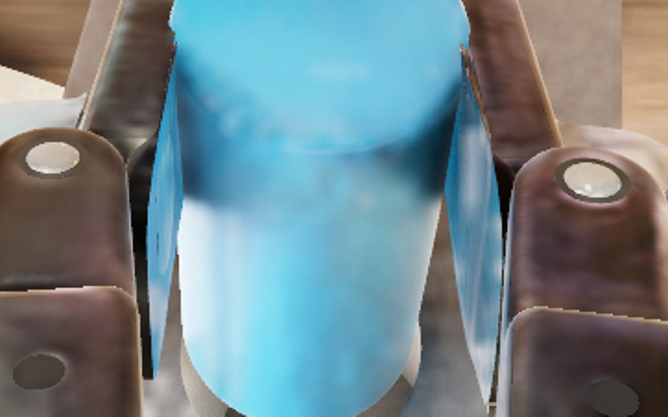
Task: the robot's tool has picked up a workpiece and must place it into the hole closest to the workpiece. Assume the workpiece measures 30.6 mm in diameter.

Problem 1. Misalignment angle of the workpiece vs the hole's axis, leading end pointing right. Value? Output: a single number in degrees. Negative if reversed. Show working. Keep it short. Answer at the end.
Leading end at (298, 320)
50 mm back along its center line: (318, 82)
If it were straight, that would be at (248, 114)
The difference has a component of 75.6 px right
At about 9.59 px/mm, that's 75.6 / 9.59 = 7.9 mm
Its tail end leans asin(7.9 / 50) = 9° that way, so its leading end points left
=> -9
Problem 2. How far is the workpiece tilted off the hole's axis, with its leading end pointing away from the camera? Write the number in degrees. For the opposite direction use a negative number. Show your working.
Leading end at (298, 320)
50 mm back along its center line: (318, 82)
If it were straight, that would be at (248, 114)
The difference has a component of 18.1 px away from the camera
At about 7.97 px/mm, that's 18.1 / 7.97 = 2.3 mm
Its tail end leans asin(2.3 / 50) = 3° that way, so its leading end points towards the camera
=> -3
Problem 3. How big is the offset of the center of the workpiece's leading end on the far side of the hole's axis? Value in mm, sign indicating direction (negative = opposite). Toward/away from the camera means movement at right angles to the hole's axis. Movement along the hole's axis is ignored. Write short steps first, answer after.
Leading end at (298, 320), hole at (299, 345)
Gap along the axis ≈ 3.6 mm
Pushed straight in, it lands at (301, 332)
Its miss has a component of 12.2 px away from the camera
Scale that way ≈ 7.05 px/mm
Offset = 12.2 / 7.05 = 1.7 mm
=> +1.7
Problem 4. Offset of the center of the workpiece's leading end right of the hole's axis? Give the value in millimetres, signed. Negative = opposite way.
+0.6
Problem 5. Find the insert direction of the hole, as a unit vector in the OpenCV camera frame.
[0.12, 0.62, 0.77]
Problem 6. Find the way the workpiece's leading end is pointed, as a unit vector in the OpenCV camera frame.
[-0.02, 0.69, 0.73]
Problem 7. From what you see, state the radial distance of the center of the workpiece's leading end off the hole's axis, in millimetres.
1.8
